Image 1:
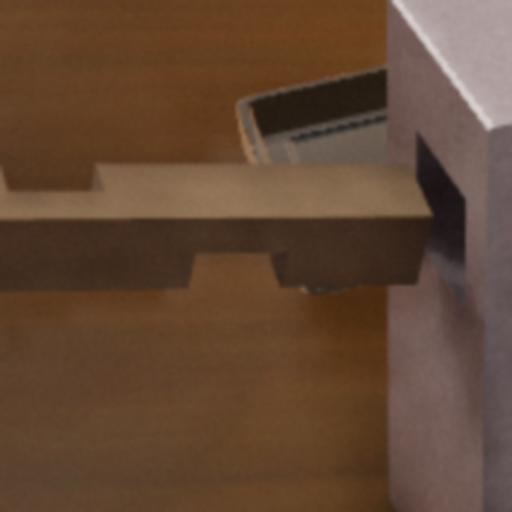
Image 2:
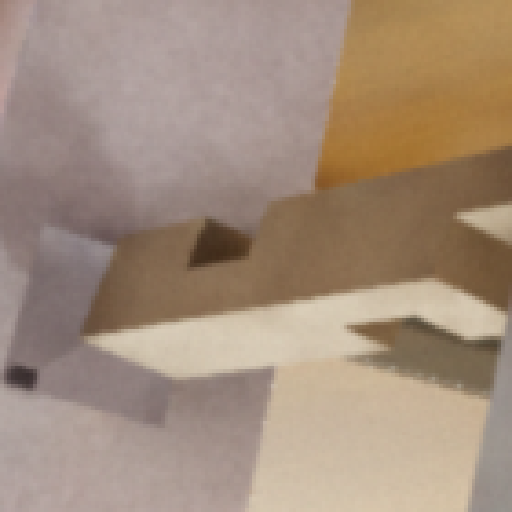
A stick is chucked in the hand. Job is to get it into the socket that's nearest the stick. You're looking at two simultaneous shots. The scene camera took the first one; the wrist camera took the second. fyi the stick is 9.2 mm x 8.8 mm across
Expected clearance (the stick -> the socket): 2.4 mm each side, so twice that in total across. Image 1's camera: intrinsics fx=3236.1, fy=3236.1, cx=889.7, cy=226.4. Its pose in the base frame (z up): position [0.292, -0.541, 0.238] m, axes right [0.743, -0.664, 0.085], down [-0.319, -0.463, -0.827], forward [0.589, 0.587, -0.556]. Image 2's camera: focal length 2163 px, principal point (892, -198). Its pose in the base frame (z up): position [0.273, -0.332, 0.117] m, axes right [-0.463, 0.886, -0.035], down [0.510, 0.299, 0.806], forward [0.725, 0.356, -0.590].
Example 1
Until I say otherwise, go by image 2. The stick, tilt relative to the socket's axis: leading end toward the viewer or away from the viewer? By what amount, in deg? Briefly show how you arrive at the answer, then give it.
Leading end at (147, 307)
30 mm back along its center line: (342, 272)
If it were straight, that would be at (331, 196)
The difference has a component of 25.7 px toward the viewer
At about 11.75 px/mm, that's 25.7 / 11.75 = 2.2 mm
Its rear end leans asin(2.2 / 30) = 4° that way, so its leading end points away from the viewer
=> 4 degrees away
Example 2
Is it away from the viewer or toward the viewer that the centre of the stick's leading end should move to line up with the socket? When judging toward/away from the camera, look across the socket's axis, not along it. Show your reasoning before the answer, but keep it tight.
Image 2: leading end at (147, 307), socket at (103, 325)
Image 1: leading end at (413, 224), socket at (440, 219)
Let g be the gap along the axis, d the offset away from image 2's camera, and s the offset downward in image 2
s ≈ 0.6 mm
In image 2 it looks 3.6 mm out along the axis: 0.48 g + 0.88 d = 3.6
In image 1 it looks 2.9 mm out along the axis: 0.95 g + 0.29 d + 0.06 s = 2.9
Solving: g = 2.1 mm, d = 2.9 mm
=> toward
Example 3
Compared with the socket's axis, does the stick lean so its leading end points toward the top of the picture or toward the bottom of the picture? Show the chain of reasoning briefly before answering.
Leading end at (147, 307)
30 mm back along its center line: (342, 272)
If it were straight, that would be at (331, 196)
The difference has a component of 70.4 px toward the bottom of the picture
At about 13.52 px/mm, that's 70.4 / 13.52 = 5.2 mm
Its rear end leans asin(5.2 / 30) = 10° that way, so its leading end points toward the top of the picture
=> up
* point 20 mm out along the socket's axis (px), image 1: (253, 258)
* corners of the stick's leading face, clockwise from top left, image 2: (119, 236), (213, 278), (175, 379), (77, 338)
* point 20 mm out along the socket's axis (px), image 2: (218, 254)
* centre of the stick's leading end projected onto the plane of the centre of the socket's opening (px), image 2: (136, 314)
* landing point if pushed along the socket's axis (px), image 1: (431, 220)
